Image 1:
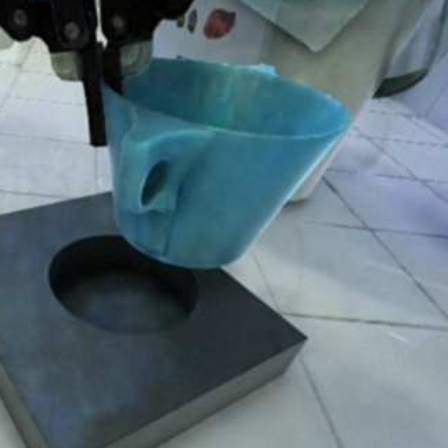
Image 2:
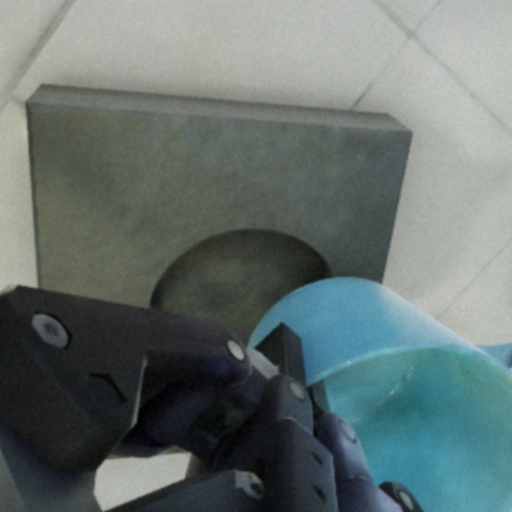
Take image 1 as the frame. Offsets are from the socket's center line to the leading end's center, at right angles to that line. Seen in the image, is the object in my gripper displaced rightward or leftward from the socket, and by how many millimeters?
Rightward, 22 mm
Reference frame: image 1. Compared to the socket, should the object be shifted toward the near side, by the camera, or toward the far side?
Toward the near side, 20 mm.
